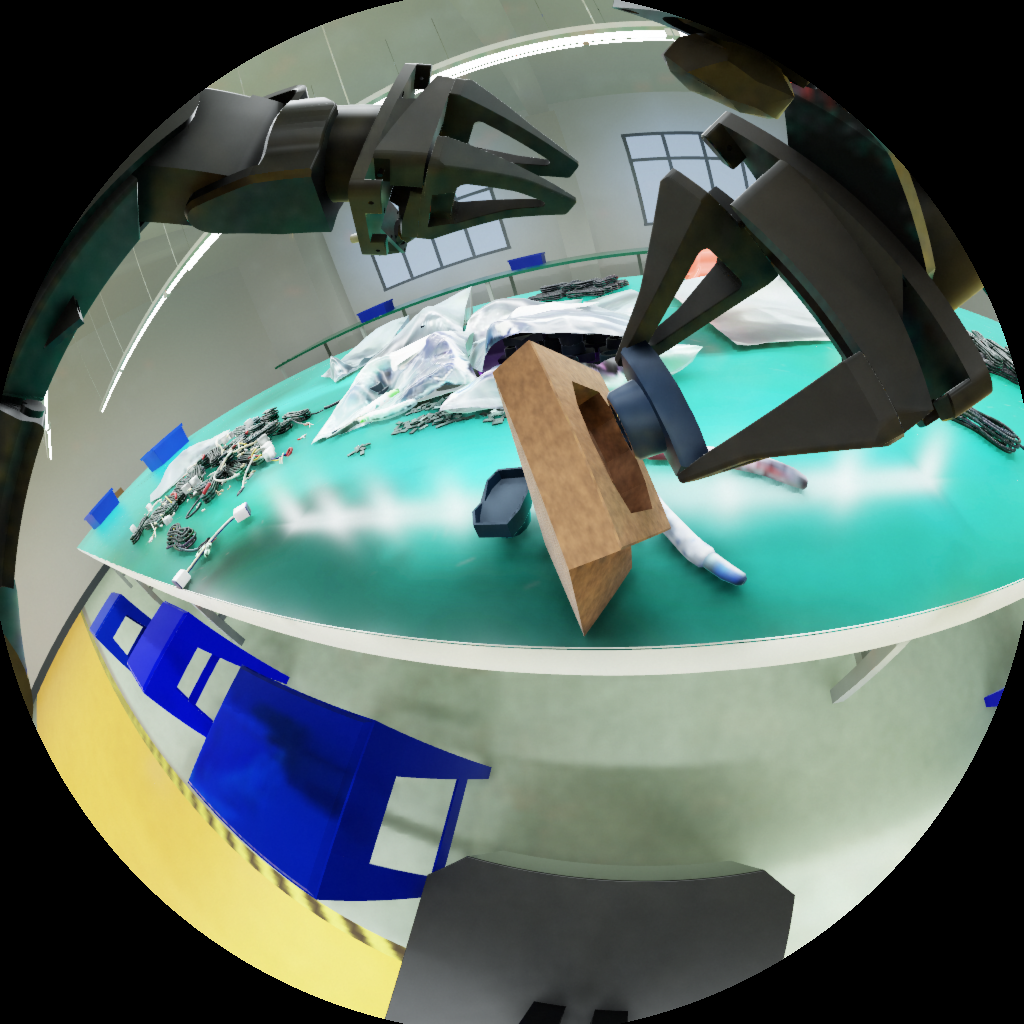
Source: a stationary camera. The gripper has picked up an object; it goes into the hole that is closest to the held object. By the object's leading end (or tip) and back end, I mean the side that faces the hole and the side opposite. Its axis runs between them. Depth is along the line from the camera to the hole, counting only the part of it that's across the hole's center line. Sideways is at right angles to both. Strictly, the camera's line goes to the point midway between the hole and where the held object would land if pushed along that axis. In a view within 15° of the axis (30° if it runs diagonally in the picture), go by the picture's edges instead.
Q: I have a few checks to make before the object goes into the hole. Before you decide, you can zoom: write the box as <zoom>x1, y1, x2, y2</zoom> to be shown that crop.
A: <zoom>460, 290, 760, 590</zoom>
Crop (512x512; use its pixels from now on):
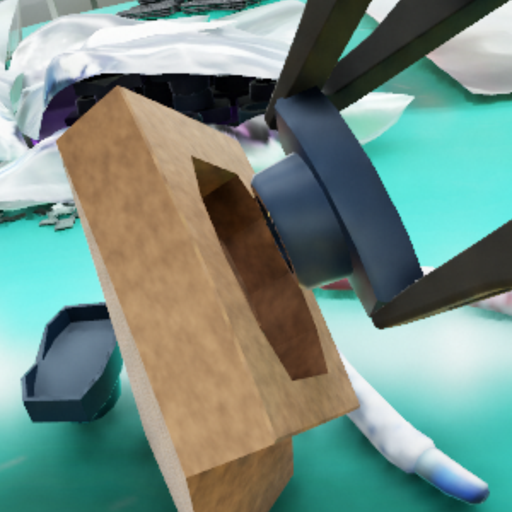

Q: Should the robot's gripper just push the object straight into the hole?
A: Not yet. Swing the object's back end 6° toward the top of the picture and 23° to the near side, pivoting on its leading end. Move the object 4.6 mm toward the bottom of the picture and 2.4 mm to the far side. Then slide it straight in.
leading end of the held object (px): [274, 234]
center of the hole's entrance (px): [263, 264]
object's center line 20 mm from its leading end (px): [354, 199]
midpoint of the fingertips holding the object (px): [333, 217]
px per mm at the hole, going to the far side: 1.5
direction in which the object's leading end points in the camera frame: [-0.88, 0.39, 0.29]
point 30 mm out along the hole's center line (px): [374, 200]
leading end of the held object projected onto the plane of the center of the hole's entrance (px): [250, 249]
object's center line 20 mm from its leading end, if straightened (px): [350, 189]
